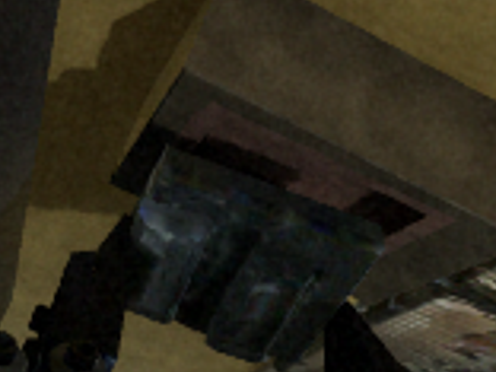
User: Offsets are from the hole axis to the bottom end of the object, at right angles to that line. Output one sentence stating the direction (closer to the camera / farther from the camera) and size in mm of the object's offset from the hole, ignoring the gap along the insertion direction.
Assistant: The object is 6.3 mm closer to the camera.
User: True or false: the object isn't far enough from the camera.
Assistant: True
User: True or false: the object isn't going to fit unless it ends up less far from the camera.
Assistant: False
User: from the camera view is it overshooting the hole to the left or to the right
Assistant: to the left
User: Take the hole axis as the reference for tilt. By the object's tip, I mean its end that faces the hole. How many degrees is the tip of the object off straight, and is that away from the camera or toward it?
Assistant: 30°, away from the camera
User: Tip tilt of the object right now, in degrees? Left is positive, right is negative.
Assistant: +11°
